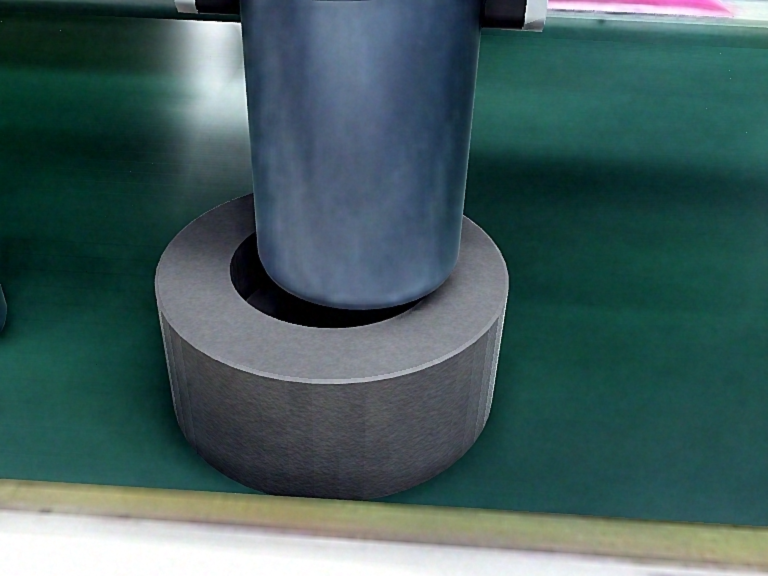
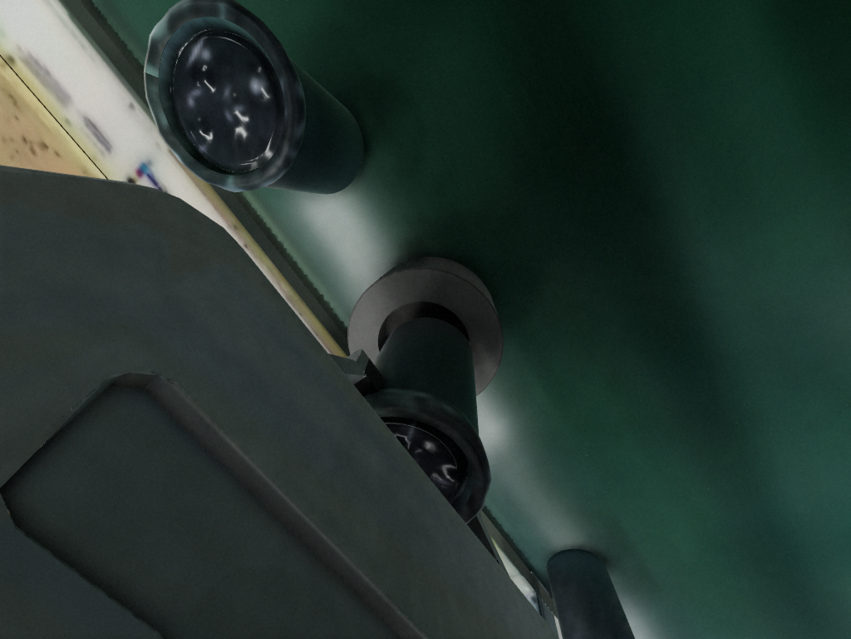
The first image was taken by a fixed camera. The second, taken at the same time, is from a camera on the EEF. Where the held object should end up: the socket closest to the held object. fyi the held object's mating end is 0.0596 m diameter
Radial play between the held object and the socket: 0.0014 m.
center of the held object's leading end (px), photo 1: (358, 254)
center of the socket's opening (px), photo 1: (333, 264)
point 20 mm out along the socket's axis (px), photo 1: (333, 206)
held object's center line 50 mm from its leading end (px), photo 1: (360, 96)
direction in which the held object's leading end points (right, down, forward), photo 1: [-0.03, 0.81, 0.59]
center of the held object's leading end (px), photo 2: (428, 357)
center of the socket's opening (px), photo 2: (423, 345)
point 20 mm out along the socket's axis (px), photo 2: (419, 359)
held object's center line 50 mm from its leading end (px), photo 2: (417, 402)
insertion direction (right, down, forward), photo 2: [0.11, -0.34, 0.93]
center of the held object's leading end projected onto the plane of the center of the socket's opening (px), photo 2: (428, 355)
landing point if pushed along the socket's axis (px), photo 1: (358, 266)
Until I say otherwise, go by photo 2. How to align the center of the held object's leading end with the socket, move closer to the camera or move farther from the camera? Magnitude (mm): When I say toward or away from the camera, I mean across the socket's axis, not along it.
closer, 6 mm
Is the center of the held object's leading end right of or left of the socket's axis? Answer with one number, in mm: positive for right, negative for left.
5
